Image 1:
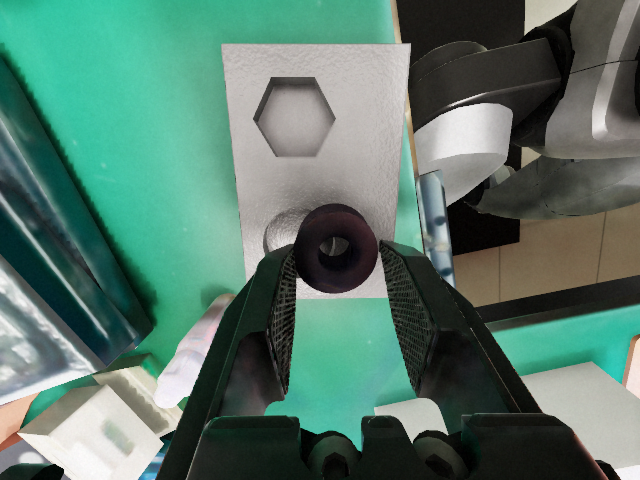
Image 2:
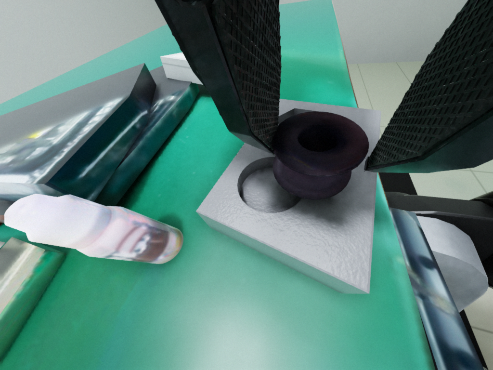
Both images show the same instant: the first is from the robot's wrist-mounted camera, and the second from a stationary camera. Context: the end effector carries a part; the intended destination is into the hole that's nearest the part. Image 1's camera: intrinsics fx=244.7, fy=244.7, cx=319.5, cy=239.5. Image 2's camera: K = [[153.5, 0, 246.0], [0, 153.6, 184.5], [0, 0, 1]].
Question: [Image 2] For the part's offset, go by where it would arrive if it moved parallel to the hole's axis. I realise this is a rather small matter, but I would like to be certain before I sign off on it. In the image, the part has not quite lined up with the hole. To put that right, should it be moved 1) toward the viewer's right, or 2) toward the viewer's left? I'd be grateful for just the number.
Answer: 2
